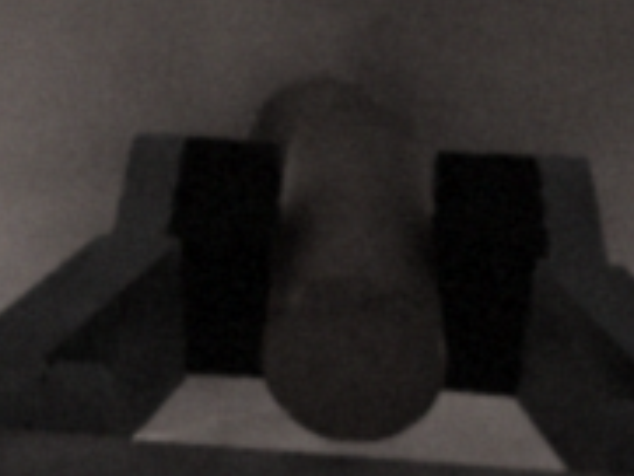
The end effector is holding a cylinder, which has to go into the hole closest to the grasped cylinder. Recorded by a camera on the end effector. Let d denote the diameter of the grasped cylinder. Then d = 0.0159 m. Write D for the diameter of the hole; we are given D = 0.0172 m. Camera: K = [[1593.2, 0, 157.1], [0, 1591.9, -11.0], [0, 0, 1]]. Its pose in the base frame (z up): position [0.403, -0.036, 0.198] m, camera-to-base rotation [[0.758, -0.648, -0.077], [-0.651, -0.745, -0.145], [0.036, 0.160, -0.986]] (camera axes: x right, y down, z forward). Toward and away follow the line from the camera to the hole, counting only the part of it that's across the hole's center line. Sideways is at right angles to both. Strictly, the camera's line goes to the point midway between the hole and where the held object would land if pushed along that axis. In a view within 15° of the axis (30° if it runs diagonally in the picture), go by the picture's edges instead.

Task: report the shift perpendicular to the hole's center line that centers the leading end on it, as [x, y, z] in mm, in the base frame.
[-2.1, 2.5, 0.0]
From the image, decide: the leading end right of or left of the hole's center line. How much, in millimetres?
2.5 mm right
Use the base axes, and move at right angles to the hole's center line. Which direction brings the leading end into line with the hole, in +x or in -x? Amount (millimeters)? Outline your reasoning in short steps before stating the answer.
Move right ≈ -2.5 mm, along [0.98, -0.19, 0.00]
Move away from the camera ≈ -2.0 mm, along [-0.19, -0.98, 0.00]
x: -2.5 × 0.98 + -2.0 × -0.19 = -2.1 mm
=> 2.1 mm -x
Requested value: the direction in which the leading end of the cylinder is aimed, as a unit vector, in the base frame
[0.18, -0.04, -0.98]
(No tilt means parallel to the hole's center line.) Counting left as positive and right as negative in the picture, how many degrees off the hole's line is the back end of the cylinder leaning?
11°
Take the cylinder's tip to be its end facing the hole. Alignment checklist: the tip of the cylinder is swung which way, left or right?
right
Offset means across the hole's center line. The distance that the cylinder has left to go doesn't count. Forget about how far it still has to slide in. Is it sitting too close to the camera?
No
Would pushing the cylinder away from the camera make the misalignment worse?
Yes
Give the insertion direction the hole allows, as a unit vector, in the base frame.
[0.00, 0.00, -1.00]
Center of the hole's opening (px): (321, 145)
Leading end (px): (355, 161)
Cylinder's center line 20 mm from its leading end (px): (354, 229)
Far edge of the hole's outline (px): (356, 206)
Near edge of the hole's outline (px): (286, 84)
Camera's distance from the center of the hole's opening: 19.2 cm
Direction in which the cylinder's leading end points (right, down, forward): [0.12, -0.25, 0.96]
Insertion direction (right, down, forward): [-0.04, -0.16, 0.99]
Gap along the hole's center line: 5.5 mm
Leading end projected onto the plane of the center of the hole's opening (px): (348, 149)
